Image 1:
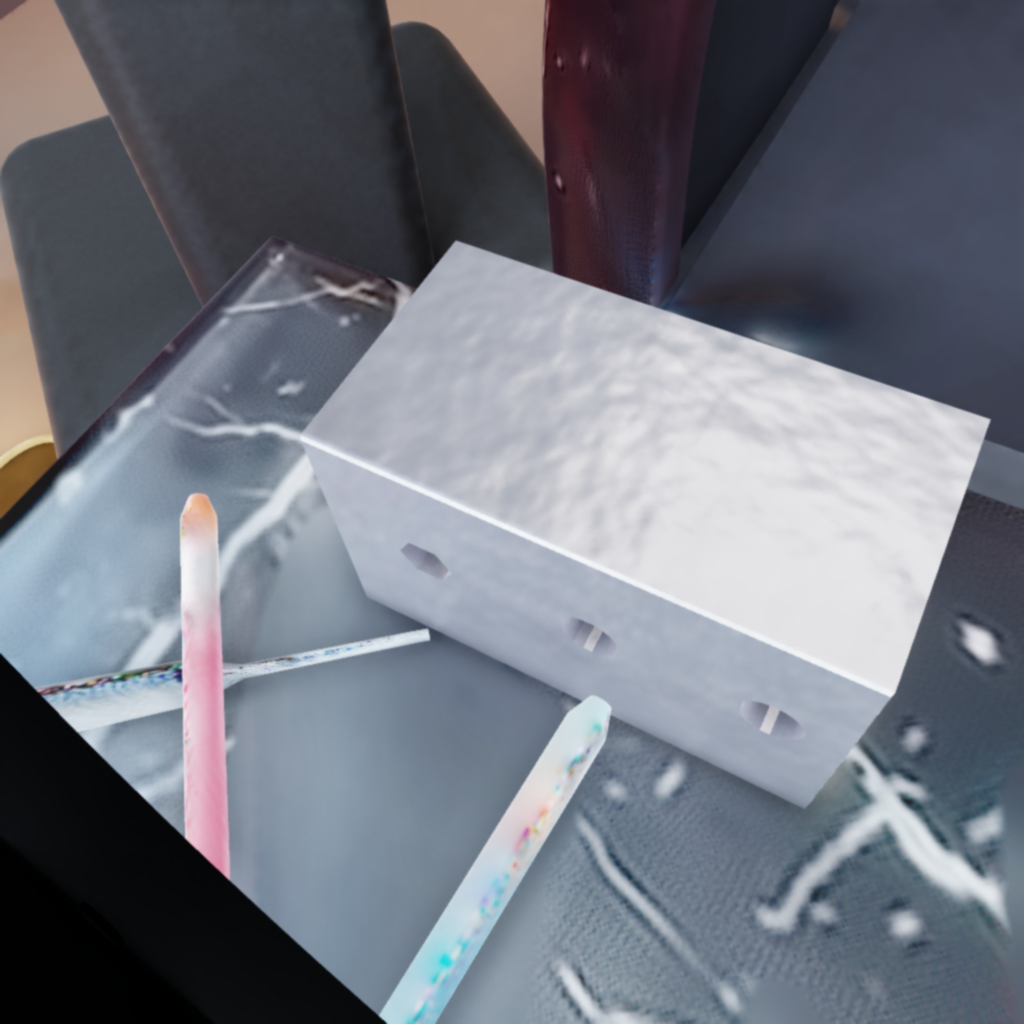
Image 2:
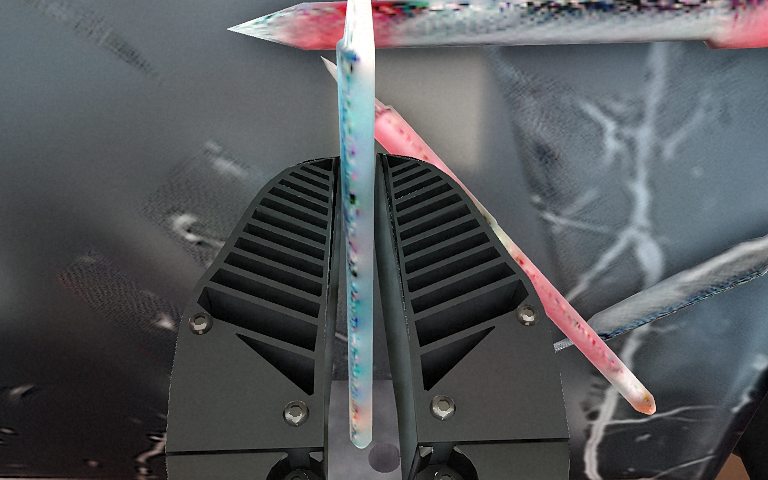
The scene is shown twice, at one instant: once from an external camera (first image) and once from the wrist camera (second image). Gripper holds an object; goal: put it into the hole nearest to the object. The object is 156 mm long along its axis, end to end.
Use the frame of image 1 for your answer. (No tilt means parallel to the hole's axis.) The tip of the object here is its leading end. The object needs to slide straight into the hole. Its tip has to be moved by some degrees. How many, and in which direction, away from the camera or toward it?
2 degrees, toward the camera.

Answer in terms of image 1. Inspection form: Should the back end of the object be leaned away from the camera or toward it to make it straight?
The back end should be leaned 2° away from the camera.

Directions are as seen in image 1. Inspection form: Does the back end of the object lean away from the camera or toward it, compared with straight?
The back end leans 2° toward the camera.

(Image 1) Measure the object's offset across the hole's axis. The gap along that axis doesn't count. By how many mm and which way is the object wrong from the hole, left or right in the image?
6.9 mm right

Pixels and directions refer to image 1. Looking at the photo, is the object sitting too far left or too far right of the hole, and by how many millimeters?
Too far right, 6.9 mm

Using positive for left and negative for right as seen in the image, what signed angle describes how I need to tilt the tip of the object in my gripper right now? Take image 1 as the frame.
4°

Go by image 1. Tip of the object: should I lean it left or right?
Left.

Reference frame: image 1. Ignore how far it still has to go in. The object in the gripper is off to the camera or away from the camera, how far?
To the camera, 1.6 mm.

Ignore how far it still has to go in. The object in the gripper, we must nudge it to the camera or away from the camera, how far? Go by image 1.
Away from the camera, 1.6 mm.

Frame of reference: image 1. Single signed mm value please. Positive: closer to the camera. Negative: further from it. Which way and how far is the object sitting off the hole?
1.6
